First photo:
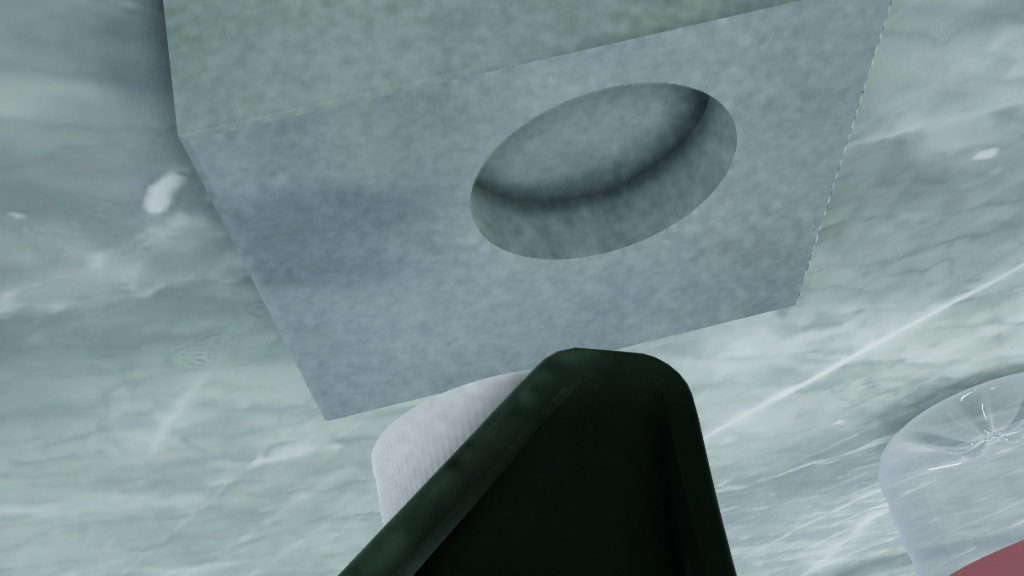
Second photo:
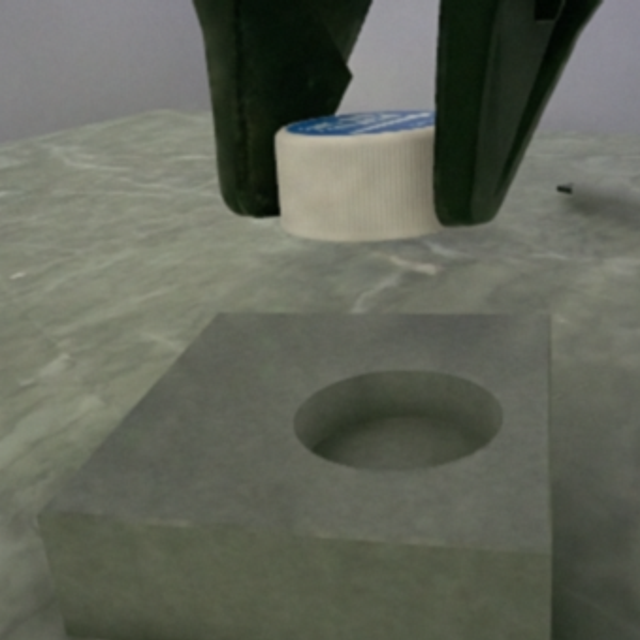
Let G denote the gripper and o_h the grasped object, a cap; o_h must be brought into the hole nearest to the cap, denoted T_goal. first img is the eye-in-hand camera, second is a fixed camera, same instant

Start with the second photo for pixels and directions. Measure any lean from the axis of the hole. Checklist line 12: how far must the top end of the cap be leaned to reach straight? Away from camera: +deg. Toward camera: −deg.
-2.4°

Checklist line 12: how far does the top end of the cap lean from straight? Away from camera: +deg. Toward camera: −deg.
2.4°

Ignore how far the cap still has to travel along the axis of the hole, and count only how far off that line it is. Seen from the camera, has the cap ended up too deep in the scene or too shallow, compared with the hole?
Too deep

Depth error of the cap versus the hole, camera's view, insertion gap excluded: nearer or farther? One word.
farther

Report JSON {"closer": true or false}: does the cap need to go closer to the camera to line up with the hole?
{"closer": true}

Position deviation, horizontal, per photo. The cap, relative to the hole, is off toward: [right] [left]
Left

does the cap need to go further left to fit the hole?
no
